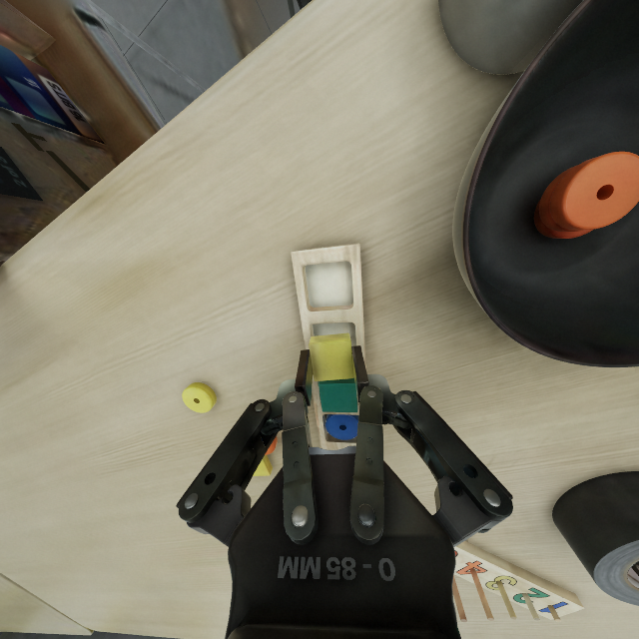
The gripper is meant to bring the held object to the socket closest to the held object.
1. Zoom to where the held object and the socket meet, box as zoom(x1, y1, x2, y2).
zoom(270, 290, 370, 390)
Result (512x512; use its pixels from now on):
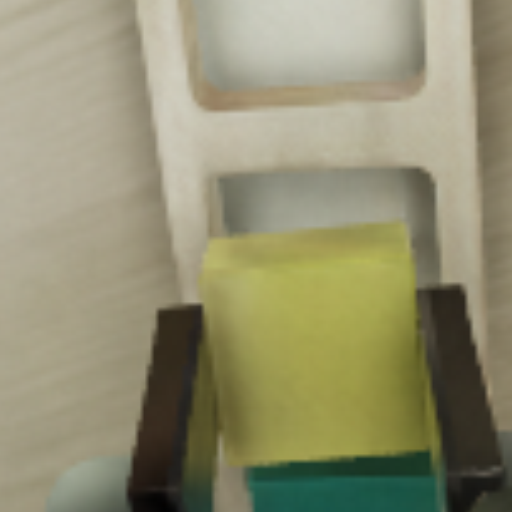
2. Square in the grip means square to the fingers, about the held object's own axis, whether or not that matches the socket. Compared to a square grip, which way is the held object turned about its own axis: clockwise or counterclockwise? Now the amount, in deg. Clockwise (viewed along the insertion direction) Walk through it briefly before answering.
Across its leading end, its midline runs from (221, 328) to (414, 310)
Square in the fingers, that would run from (221, 327) to (414, 311)
So it's rolled about 1° counterclockwise
So: counterclockwise, 1°
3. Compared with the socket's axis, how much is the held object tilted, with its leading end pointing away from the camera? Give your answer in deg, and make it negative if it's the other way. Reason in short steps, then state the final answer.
If it were straight, the held object would be seen about 30° from end-on
It's seen about 25° from end-on
Its rear end leans 30 - 25 = 5° closer to the camera, so its leading end points farther from the camera
So: 5
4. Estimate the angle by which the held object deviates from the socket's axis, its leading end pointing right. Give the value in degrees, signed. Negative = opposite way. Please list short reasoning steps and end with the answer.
Leading end at (317, 319)
10 mm back along its center line: (316, 346)
If it were straight, that would be at (311, 351)
The difference has a component of 4.1 px right
At about 6.47 px/mm, that's 4.1 / 6.47 = 0.6 mm
Its rear end leans asin(0.6 / 10) = 3° that way, so its leading end points left
So: -3
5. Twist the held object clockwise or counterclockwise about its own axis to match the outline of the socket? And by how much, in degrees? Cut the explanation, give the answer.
clockwise, 1°
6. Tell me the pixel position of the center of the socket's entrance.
(326, 273)
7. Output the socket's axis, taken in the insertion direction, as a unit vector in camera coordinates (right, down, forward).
[0.14, -0.36, 0.92]
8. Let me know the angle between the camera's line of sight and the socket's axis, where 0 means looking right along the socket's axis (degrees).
28°
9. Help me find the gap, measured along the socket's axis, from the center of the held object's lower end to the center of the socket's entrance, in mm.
15.4 mm
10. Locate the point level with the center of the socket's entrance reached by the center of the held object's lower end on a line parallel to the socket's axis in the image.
(324, 275)
